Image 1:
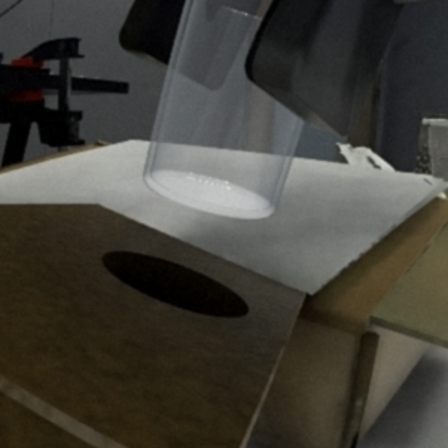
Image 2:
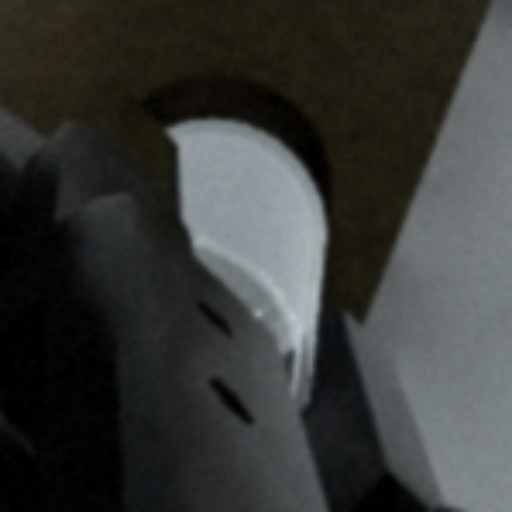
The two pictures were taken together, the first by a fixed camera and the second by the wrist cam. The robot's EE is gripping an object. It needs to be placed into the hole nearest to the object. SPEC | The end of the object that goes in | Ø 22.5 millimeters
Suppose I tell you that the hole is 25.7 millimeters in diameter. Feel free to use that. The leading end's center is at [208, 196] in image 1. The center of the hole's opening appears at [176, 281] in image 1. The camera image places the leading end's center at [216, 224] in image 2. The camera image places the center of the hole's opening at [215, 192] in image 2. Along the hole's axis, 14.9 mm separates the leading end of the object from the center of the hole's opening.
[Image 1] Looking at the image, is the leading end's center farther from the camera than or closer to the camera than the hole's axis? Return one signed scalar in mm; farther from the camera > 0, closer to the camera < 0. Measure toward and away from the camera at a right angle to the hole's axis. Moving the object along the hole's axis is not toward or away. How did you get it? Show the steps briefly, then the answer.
Image 1: leading end at [208, 196], hole at [176, 281]
Image 2: leading end at [216, 224], hole at [215, 192]
Let g be the gap along the axis, d the offset away from image 1's camera, and s the offset to the right in image 1
s ≈ 0.0 mm
In image 1 it looks 14.5 mm out along the axis: 0.97 g + 0.26 d = 14.5
In image 2 it looks 3.0 mm out along the axis: 0.22 g - 0.96 d + 0.15 s = 3.0
Solving: g = 14.9 mm, d = 0.3 mm
So: 0.3
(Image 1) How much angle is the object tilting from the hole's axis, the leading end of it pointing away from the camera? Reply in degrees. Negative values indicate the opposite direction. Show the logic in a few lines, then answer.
If it were straight, the object would be seen about 86° from end-on
It's seen about 77° from end-on
Its tail end leans 86 - 77 = 9° closer to the camera, so its leading end points farther from the camera
So: 9
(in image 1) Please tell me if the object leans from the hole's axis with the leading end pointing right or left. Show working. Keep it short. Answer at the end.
Leading end at [208, 196]
30 mm back along its center line: [260, 14]
If it were straight, that would be at [277, 26]
The difference has a component of 20.2 px left
At about 6.35 px/mm, that's 20.2 / 6.35 = 3.2 mm
Its tail end leans asin(3.2 / 30) = 6° that way, so its leading end points right
So: Right
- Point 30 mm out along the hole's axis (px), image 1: [243, 108]
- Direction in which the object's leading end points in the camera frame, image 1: [-0.28, 0.91, 0.31]
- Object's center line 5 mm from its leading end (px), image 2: [210, 243]
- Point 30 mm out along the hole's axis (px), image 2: [216, 269]
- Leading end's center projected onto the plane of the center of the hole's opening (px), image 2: [216, 189]
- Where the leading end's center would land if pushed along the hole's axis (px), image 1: [176, 281]
